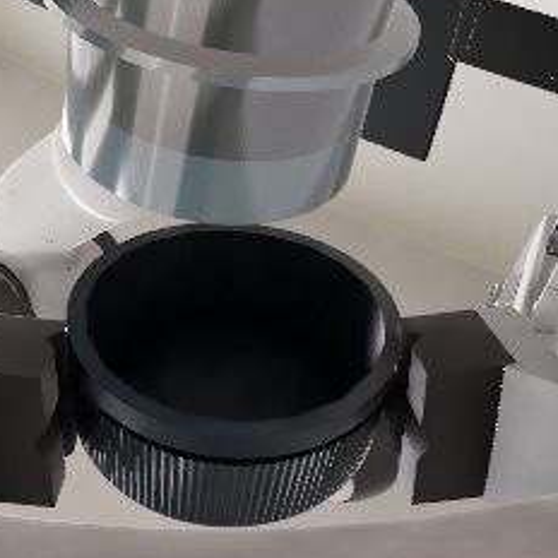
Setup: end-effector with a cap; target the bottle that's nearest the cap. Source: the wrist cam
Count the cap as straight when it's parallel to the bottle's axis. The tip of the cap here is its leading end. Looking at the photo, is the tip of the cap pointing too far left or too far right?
It's pointing too far left.
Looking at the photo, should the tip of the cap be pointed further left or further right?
It should be pointed further right.
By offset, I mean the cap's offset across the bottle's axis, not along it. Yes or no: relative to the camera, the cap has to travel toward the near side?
No
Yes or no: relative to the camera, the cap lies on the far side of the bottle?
No
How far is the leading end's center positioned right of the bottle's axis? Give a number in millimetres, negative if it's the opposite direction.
+7
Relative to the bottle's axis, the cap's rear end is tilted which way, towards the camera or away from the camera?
Towards
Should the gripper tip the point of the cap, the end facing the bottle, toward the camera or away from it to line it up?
Toward the camera
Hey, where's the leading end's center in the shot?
[236, 311]
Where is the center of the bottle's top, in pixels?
[208, 133]
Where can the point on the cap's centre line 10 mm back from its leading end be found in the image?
[229, 370]
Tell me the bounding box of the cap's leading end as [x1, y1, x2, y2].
[66, 220, 403, 437]
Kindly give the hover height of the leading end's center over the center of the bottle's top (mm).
19
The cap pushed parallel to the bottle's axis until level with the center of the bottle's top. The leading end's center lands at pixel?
[266, 182]
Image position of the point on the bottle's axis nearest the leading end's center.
[186, 260]
